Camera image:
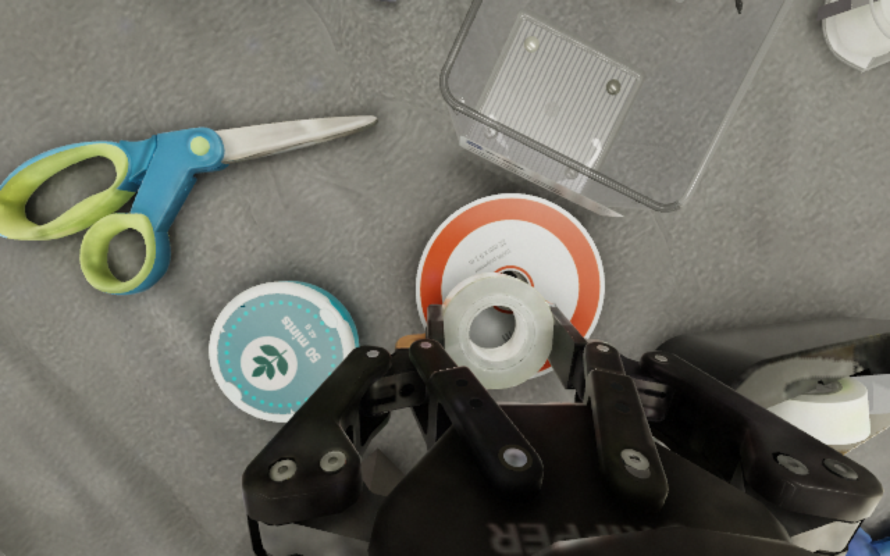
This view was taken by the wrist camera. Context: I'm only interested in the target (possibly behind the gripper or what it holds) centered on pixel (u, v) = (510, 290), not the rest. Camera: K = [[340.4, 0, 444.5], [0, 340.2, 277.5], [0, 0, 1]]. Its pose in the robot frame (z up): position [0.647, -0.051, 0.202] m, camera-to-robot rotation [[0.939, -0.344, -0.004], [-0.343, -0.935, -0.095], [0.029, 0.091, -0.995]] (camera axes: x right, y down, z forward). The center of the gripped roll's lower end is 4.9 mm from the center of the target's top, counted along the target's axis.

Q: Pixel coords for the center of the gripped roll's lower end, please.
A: (493,322)

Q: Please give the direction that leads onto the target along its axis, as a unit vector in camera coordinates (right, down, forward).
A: [-0.03, -0.09, 1.00]

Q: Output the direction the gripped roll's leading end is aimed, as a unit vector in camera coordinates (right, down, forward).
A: [-0.04, -0.11, 0.99]

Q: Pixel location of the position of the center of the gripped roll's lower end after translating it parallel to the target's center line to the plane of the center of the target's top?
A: (491,320)

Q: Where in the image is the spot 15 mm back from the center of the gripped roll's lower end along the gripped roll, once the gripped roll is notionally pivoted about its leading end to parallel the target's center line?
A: (499,329)

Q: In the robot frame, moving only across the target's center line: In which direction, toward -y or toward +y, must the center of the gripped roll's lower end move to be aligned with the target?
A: +y

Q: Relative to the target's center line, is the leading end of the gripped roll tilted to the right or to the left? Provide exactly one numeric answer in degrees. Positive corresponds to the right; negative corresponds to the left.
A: 0

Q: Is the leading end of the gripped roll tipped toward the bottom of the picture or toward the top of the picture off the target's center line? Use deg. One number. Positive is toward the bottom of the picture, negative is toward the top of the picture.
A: -1

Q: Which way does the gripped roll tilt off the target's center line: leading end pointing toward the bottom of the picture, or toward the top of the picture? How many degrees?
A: up, 1°

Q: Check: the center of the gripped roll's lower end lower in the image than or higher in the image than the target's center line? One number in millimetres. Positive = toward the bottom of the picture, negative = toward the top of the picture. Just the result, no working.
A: 16.0

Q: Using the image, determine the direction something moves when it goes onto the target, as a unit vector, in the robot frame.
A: [0.00, 0.00, -1.00]

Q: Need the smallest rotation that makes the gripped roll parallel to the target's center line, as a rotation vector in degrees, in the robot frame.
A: [-1, 0, 0]

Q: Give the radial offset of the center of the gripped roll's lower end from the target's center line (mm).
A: 18.6 mm
